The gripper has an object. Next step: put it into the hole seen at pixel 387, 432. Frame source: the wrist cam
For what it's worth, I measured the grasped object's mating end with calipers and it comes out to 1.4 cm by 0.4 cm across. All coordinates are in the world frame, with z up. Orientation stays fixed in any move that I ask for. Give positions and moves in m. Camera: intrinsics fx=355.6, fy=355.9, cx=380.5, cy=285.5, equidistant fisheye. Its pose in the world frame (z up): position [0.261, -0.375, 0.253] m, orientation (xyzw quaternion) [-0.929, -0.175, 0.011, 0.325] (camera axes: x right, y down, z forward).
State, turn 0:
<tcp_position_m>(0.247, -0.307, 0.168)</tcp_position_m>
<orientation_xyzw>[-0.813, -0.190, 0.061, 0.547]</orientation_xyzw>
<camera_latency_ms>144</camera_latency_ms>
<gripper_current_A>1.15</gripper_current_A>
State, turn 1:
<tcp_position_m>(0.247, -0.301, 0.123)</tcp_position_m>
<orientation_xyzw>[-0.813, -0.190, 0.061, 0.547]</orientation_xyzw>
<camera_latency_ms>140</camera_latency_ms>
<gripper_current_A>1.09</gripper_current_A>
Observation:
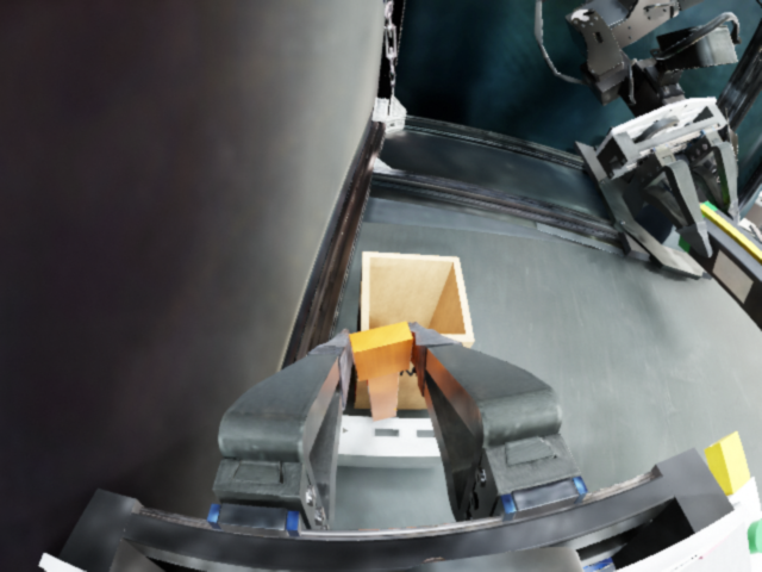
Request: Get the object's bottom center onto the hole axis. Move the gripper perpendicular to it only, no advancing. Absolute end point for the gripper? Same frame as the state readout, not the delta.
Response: (0.252, -0.309, 0.123)

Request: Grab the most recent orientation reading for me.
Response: [-0.813, -0.190, 0.061, 0.547]

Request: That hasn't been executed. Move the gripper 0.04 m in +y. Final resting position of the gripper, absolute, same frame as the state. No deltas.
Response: (0.247, -0.261, 0.123)
